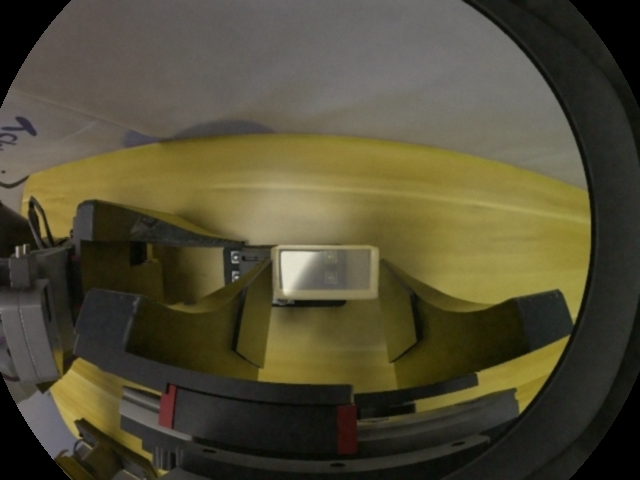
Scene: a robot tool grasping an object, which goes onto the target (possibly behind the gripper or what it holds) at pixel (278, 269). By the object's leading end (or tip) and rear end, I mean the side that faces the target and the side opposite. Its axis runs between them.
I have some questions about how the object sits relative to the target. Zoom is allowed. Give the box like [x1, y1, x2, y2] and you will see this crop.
[160, 110, 480, 430]
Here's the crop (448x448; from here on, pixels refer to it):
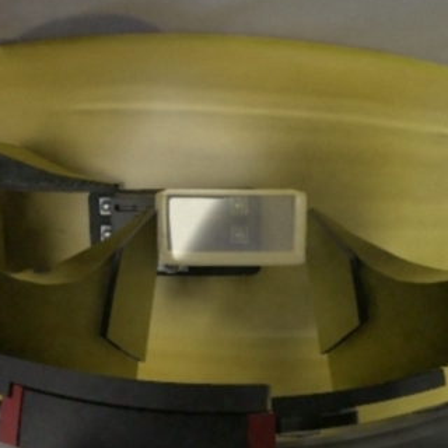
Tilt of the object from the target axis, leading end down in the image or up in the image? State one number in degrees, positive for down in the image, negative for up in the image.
0
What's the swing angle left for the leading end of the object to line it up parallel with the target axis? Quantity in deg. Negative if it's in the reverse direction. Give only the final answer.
0
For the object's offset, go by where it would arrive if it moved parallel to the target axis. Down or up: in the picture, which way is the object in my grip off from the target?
up
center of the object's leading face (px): (230, 222)
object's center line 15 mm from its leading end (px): (230, 226)
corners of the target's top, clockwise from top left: (108, 196), (226, 195), (226, 251), (110, 250)
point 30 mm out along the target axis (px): (154, 233)
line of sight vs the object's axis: 8°
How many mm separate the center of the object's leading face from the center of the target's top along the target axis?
Unclear when looking along the axis: probably 0 to 10 mm. A look from the side would help.
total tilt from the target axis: 0°
